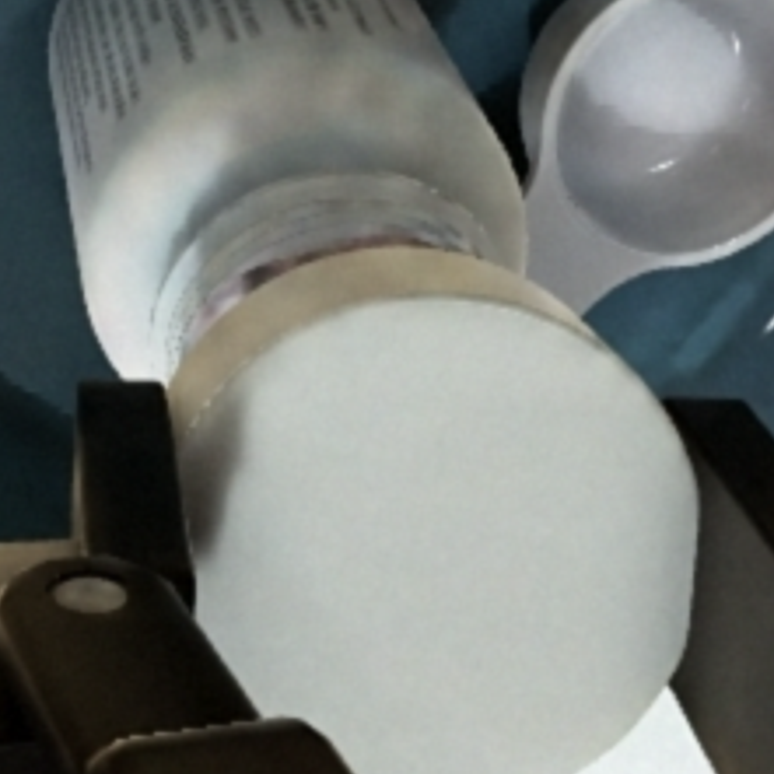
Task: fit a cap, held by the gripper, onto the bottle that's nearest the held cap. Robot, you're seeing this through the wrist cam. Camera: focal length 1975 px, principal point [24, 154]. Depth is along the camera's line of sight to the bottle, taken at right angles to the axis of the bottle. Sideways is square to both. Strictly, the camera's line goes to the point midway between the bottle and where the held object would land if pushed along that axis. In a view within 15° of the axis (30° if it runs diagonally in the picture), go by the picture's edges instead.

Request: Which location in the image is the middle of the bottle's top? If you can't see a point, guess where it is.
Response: [355, 391]

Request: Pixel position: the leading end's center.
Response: [392, 494]

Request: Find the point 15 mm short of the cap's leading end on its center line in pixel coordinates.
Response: [424, 555]

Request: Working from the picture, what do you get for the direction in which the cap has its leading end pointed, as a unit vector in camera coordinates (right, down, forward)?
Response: [0.02, -0.15, 0.99]

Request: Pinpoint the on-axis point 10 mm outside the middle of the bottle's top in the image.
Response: [376, 450]

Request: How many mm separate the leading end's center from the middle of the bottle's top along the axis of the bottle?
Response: 28.0 mm

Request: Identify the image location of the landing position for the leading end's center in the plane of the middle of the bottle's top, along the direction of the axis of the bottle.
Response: [330, 321]

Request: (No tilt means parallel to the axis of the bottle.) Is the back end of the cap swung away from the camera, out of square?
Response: No

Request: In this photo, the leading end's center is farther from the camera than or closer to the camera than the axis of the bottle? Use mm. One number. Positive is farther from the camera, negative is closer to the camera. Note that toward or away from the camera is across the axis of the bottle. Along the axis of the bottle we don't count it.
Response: -9.2

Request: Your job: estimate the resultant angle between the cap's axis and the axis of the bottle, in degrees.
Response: 19°
